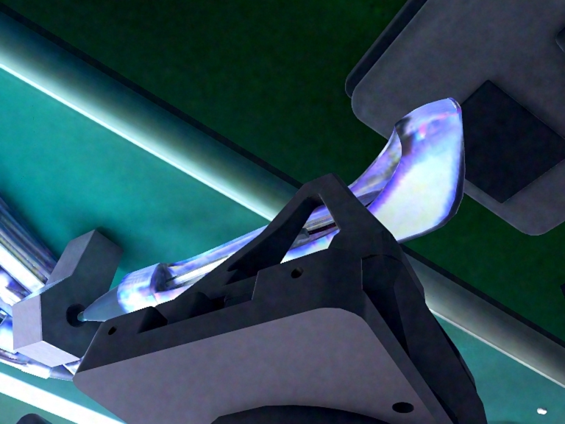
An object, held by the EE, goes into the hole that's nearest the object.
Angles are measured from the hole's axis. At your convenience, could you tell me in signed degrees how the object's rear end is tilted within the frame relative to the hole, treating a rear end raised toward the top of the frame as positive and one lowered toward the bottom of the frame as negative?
+2°
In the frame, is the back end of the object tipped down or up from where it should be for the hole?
up
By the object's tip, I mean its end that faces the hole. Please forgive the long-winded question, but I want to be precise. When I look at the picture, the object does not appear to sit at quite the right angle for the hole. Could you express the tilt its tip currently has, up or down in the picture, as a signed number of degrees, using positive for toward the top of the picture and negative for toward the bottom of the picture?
-2°
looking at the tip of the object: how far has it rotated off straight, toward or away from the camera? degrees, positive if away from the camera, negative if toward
-8°
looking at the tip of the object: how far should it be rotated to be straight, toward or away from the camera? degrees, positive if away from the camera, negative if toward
+8°
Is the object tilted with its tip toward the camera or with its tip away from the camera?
It's tilted 8° with its tip toward the camera.
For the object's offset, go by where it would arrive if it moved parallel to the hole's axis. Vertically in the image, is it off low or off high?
Low
